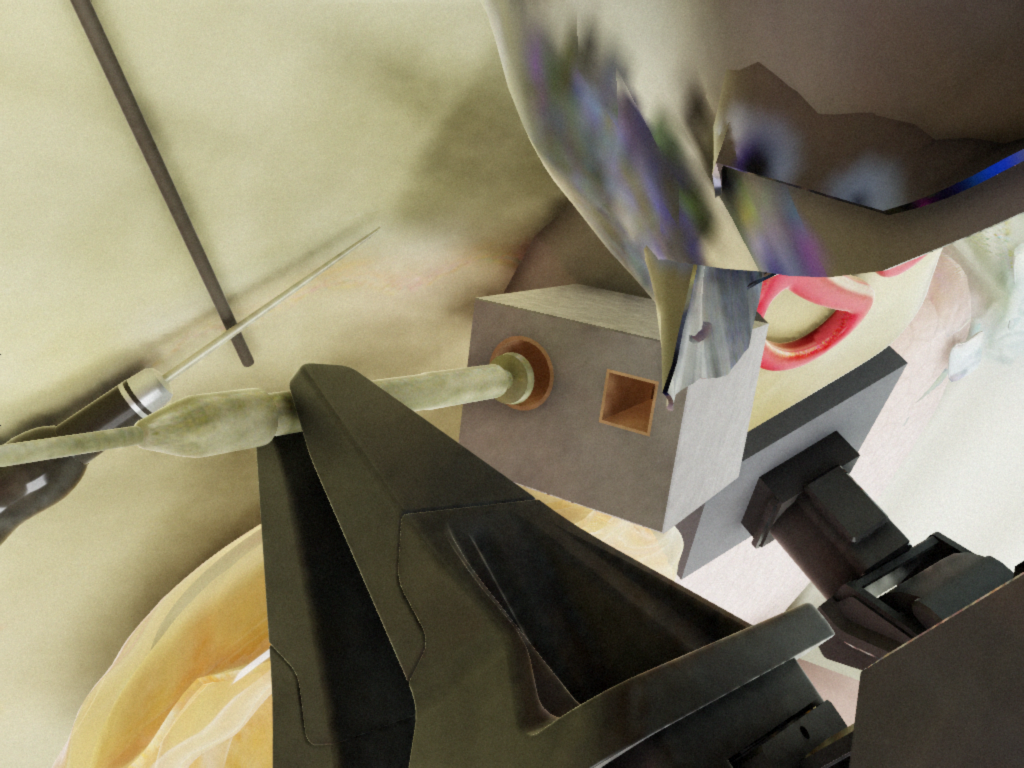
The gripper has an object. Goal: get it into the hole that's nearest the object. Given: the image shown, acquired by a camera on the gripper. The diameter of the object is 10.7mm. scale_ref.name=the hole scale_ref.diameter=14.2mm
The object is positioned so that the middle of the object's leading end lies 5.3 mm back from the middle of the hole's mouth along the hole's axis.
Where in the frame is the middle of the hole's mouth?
(520, 373)
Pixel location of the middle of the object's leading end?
(516, 377)
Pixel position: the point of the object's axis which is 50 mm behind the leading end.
(353, 402)
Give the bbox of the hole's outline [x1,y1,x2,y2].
[492, 340, 550, 406]
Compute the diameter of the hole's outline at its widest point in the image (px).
67 px
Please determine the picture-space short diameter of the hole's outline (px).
57 px
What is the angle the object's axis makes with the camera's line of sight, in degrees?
32°
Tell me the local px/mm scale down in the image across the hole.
4.7
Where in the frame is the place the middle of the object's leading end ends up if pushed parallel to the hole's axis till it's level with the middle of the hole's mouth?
(529, 373)
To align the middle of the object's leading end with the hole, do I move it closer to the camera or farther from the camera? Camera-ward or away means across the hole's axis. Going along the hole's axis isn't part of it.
Farther
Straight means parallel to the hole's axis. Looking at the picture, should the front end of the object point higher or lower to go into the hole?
higher
